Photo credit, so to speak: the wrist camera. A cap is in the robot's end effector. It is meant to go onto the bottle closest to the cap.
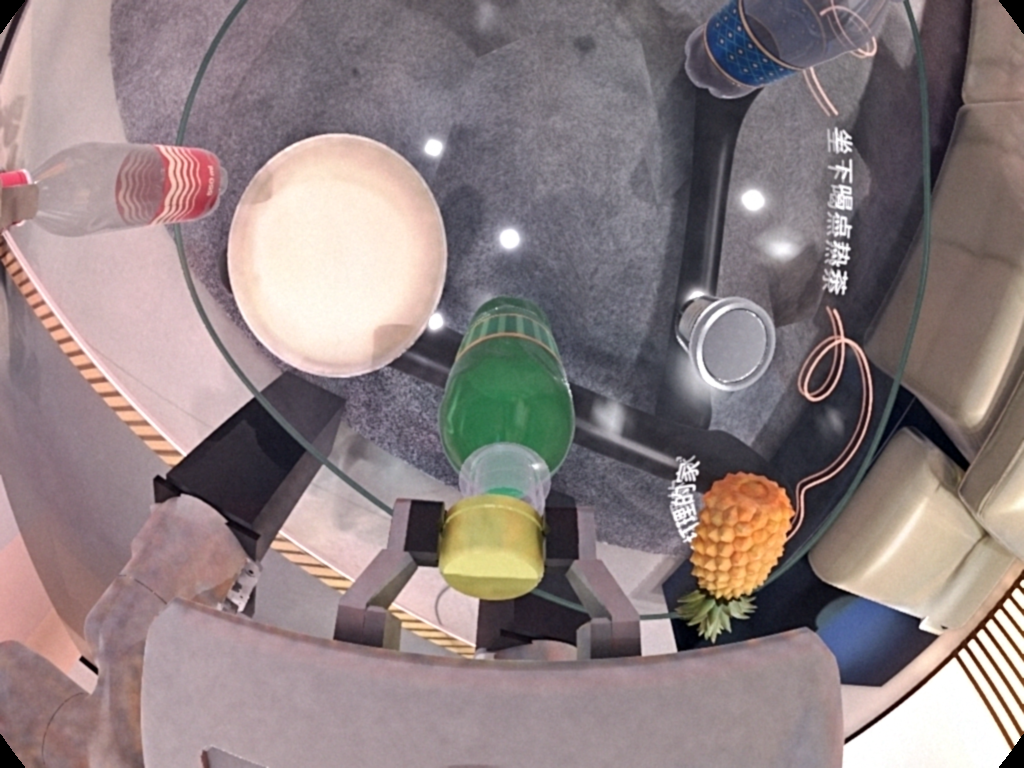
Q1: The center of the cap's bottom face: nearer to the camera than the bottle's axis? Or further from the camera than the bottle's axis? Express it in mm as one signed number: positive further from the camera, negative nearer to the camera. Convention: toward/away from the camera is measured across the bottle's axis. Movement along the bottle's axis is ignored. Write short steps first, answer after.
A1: Leading end at [493, 526], bottle at [503, 513]
Gap along the axis ≈ 6.2 mm
Pushed straight on, it lands at [494, 514]
Its miss has a component of 0.8 px further from the camera
Scale that way ≈ 2.33 px/mm
Offset = 0.8 / 2.33 = 0.3 mm
Final answer: +0.3

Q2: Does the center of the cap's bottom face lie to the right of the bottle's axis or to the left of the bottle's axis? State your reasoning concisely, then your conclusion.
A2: Leading end at [493, 526], bottle at [503, 513]
Gap along the axis ≈ 6.2 mm
Pushed straight on, it lands at [494, 514]
Its miss has a component of 9.6 px to the left
Scale that way ≈ 3.07 px/mm
Offset = 9.6 / 3.07 = 3.1 mm
Final answer: left

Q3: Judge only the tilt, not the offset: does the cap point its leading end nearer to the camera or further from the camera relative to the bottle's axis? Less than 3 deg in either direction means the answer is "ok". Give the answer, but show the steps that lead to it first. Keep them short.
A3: If it were straight, the cap would be seen about 42° from end-on
It's seen about 53° from end-on
Its tail end leans 53 - 42 = 11° further from the camera, so its leading end points nearer to the camera
Final answer: nearer

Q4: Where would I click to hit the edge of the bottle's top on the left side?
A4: [464, 511]

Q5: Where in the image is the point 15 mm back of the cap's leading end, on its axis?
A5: [491, 566]

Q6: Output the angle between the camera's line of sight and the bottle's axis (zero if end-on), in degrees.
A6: 40 deg

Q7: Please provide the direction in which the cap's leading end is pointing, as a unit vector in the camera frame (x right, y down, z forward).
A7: [0.02, -0.56, 0.83]

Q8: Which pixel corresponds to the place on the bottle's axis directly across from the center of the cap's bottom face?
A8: [503, 526]

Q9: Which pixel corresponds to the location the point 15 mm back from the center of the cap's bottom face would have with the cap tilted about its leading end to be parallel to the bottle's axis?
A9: [491, 560]
